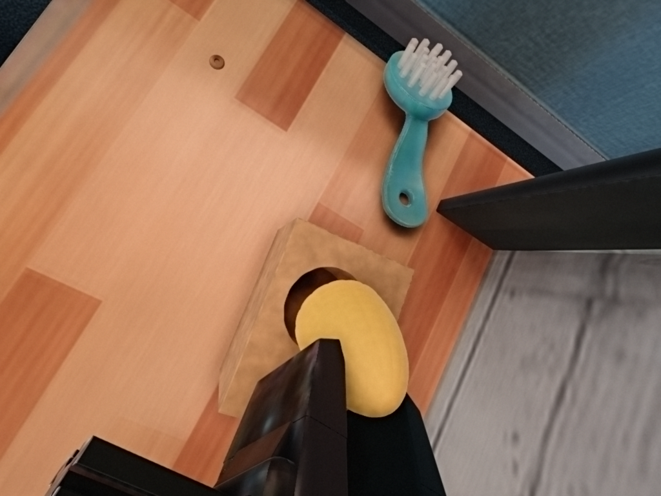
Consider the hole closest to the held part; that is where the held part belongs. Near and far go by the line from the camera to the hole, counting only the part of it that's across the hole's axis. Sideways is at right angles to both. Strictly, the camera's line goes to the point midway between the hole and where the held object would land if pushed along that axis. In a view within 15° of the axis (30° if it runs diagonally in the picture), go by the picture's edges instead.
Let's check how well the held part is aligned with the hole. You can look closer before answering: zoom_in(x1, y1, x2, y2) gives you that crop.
zoom_in(250, 210, 480, 440)
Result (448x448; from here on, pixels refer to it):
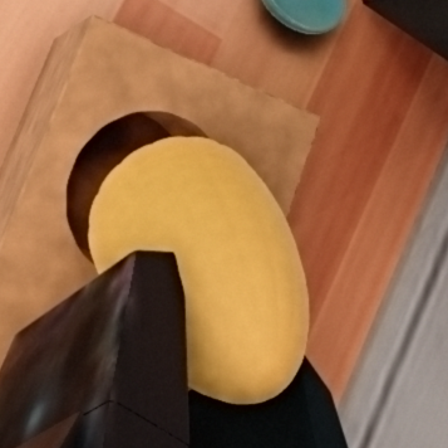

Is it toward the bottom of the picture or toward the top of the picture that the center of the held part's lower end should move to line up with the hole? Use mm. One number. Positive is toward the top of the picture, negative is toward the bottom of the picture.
2.1

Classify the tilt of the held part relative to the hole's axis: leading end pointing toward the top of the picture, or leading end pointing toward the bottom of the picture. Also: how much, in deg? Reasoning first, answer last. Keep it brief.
Leading end at [178, 222]
30 mm back along its center line: [234, 317]
If it were straight, that would be at [253, 260]
The difference has a component of 60.1 px toward the bottom of the picture
At about 7.65 px/mm, that's 60.1 / 7.65 = 7.9 mm
Its rear end leans asin(7.9 / 30) = 15° that way, so its leading end points toward the top of the picture
Answer: 15° up

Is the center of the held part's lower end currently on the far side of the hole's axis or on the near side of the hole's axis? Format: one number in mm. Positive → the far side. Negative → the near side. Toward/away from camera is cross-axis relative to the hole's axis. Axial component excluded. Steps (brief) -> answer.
Leading end at [178, 222], hole at [151, 196]
Gap along the axis ≈ 10.9 mm
Pushed straight in, it lands at [159, 213]
Its miss has a component of 14.9 px to the far side
Scale that way ≈ 4.88 px/mm
Offset = 14.9 / 4.88 = 3.1 mm
Answer: 3.1

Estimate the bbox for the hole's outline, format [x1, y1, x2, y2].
[66, 111, 229, 284]

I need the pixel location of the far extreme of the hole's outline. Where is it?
[222, 231]

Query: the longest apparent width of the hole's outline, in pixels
175

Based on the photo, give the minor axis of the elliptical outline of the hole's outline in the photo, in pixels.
162

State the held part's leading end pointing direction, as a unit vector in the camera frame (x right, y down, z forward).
[-0.22, -0.21, 0.95]
